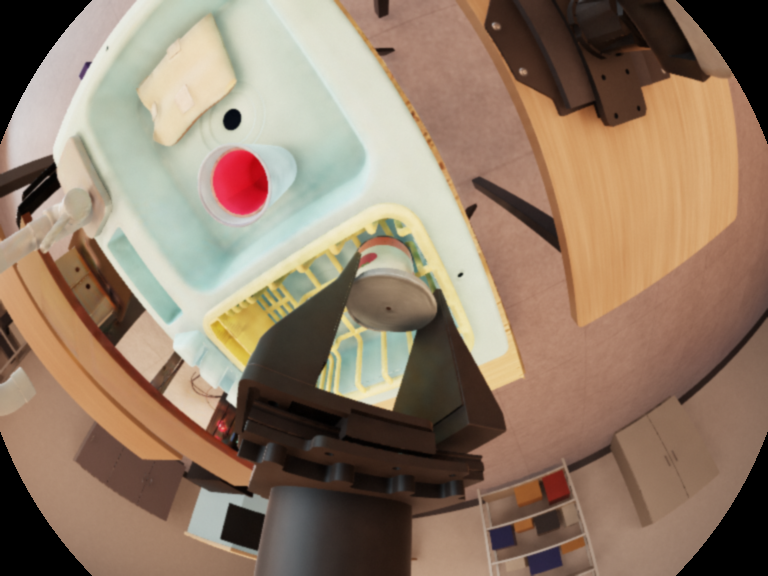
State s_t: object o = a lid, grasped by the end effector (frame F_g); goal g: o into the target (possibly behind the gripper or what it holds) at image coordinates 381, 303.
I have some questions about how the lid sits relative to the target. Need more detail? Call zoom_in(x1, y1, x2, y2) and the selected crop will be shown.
zoom_in(290, 150, 500, 360)
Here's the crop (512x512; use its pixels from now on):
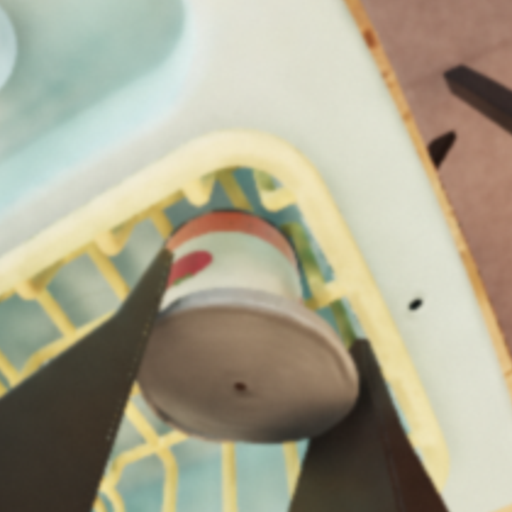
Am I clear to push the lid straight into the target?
Not yet. Swing the lid's back end 10° to the right and 20° toward the viewer, pivoting on its leading end. Move the lid 5.3 mm to the left and 19.7 mm away from the viewer. Then guide it straight in.
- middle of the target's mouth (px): (223, 374)
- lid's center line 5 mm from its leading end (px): (243, 376)
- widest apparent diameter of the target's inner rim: 168 px
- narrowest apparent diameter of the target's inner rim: 139 px
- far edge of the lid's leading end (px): (251, 412)
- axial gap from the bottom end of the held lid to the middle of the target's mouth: 22.7 mm
